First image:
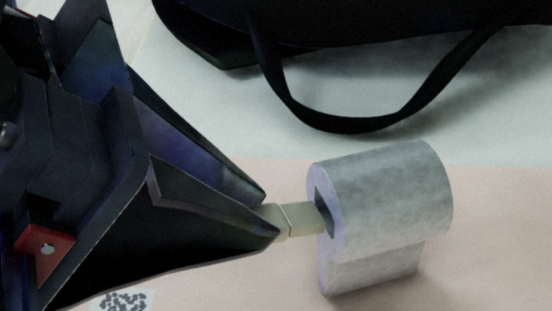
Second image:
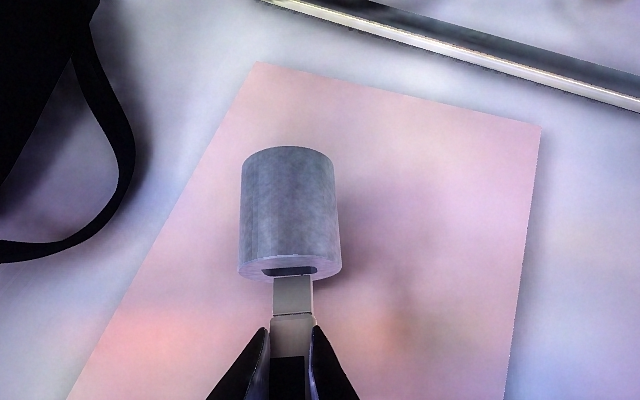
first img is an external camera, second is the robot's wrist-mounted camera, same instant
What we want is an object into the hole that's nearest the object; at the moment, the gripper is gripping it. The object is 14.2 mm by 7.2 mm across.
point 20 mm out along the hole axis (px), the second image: (291, 337)
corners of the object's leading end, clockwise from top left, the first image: (312, 199), (326, 222), (324, 233), (310, 210)

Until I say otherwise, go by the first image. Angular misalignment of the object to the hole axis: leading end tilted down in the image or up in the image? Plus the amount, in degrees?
down, 6°
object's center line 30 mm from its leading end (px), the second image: (293, 381)
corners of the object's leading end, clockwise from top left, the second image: (273, 277), (310, 273), (312, 279), (276, 282)
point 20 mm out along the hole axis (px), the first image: (265, 228)
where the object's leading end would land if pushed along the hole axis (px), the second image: (292, 271)
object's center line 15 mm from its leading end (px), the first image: (274, 222)

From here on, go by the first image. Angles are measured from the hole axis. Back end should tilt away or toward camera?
away

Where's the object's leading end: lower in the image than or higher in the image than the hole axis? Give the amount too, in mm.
0 mm

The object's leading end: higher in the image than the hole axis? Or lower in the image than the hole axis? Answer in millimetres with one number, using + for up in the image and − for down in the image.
0
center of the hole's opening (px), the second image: (290, 271)
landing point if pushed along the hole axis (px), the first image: (325, 214)
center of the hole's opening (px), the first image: (324, 213)

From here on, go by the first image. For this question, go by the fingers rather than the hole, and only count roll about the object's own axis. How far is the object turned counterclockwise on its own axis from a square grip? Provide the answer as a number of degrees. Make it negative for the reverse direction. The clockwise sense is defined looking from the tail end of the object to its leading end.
+6

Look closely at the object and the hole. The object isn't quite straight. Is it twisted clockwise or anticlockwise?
anticlockwise

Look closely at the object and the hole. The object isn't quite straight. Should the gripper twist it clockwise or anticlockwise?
clockwise
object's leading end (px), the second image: (293, 278)
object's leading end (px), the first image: (318, 216)
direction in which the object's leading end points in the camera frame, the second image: [-0.04, -0.83, 0.55]
